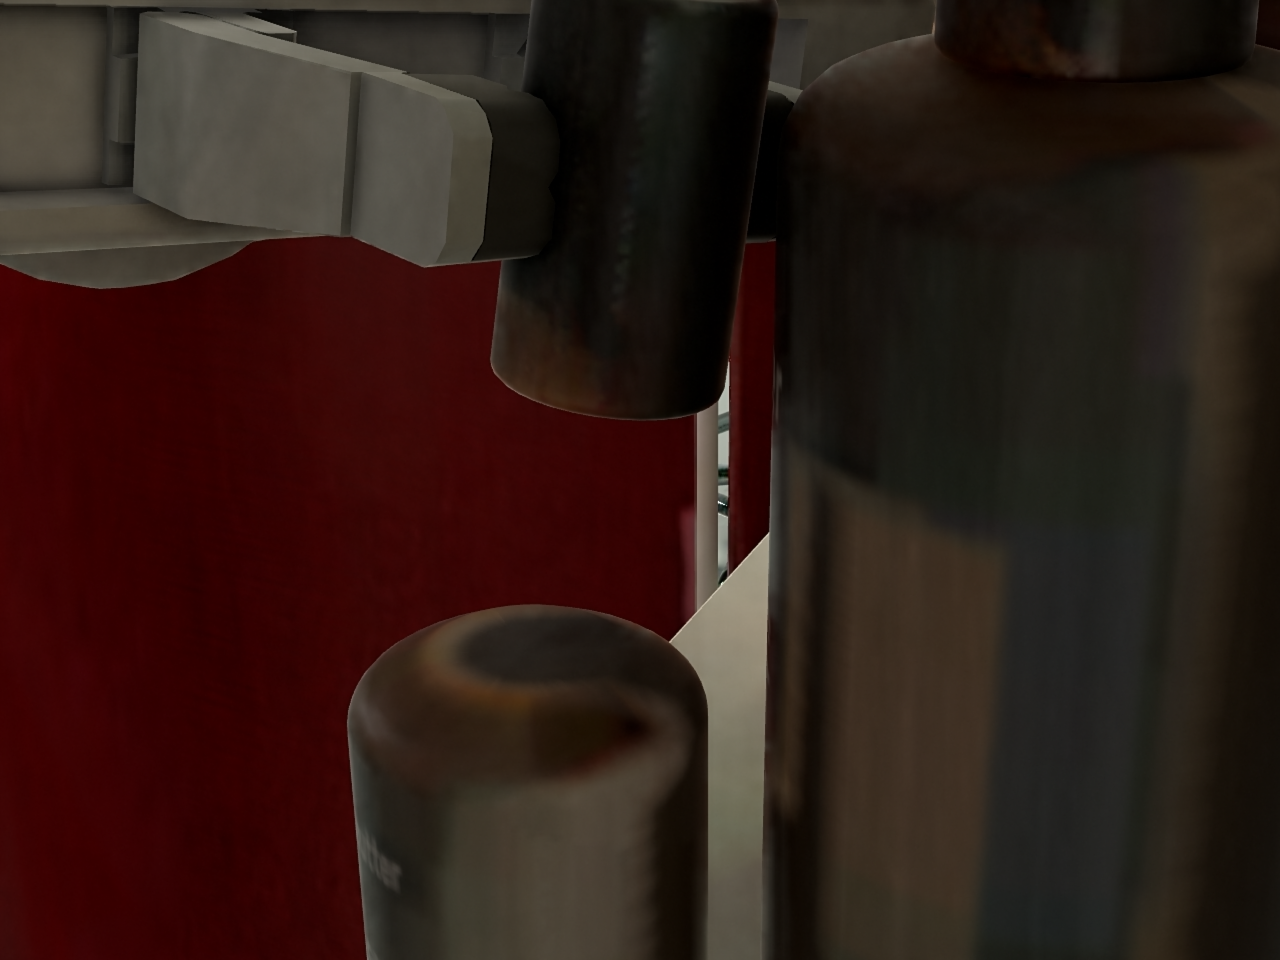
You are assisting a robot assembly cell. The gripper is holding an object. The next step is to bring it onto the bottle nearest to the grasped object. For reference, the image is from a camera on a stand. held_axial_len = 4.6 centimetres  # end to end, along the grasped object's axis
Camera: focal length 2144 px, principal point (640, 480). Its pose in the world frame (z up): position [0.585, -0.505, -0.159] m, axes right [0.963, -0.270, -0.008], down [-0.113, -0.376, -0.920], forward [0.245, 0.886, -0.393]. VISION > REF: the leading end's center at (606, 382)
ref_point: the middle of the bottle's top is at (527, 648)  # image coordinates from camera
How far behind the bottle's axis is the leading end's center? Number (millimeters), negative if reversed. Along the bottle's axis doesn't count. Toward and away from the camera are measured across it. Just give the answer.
+8.0
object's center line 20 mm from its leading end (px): (628, 215)
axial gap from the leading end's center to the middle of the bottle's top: 30.1 mm
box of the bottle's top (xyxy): [411, 597, 641, 704]
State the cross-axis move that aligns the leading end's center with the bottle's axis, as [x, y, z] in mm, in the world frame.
[-11.5, -5.5, 0.0]
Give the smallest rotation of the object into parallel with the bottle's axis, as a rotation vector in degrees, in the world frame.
[0, -8, 0]
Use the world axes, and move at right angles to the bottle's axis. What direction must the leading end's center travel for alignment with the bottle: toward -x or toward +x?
-x
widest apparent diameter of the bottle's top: 229 px
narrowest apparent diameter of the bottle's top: 107 px
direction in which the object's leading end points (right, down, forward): [-0.13, 0.92, 0.36]
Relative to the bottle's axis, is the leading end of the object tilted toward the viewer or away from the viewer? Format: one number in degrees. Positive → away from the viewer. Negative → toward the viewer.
-1
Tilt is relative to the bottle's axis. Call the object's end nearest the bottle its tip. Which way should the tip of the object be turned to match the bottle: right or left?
Right
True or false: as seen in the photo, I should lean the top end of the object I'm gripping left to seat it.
True
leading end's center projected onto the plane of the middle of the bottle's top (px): (609, 615)
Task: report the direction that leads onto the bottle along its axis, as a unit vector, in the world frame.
[0.00, 0.00, -1.00]
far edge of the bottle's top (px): (527, 597)
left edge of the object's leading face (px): (488, 369)
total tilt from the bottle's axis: 8°
